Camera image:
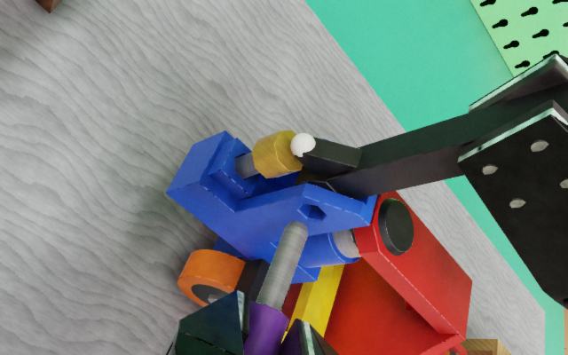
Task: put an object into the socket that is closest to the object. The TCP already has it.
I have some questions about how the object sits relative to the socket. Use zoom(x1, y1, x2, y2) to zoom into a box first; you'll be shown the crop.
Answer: zoom(240, 190, 400, 350)
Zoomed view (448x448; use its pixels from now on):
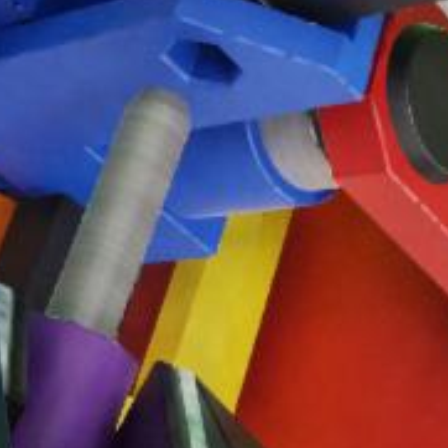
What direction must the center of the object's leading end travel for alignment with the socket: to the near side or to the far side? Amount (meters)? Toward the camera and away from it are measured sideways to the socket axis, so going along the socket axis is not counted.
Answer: 0.000 m
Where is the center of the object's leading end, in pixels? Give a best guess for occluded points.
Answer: [165, 99]
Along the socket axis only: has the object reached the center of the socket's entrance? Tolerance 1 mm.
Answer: no
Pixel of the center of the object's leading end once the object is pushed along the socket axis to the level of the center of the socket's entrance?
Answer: [182, 54]
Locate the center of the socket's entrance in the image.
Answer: [201, 63]
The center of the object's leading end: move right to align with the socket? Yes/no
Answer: yes
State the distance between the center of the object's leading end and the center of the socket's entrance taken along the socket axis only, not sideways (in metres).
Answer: 0.007 m
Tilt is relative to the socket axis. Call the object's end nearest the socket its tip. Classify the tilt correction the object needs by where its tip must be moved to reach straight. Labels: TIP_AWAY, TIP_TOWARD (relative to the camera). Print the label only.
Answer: TIP_AWAY
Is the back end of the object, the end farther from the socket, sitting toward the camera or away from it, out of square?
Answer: Away from it
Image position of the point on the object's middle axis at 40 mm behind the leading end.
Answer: [41, 426]
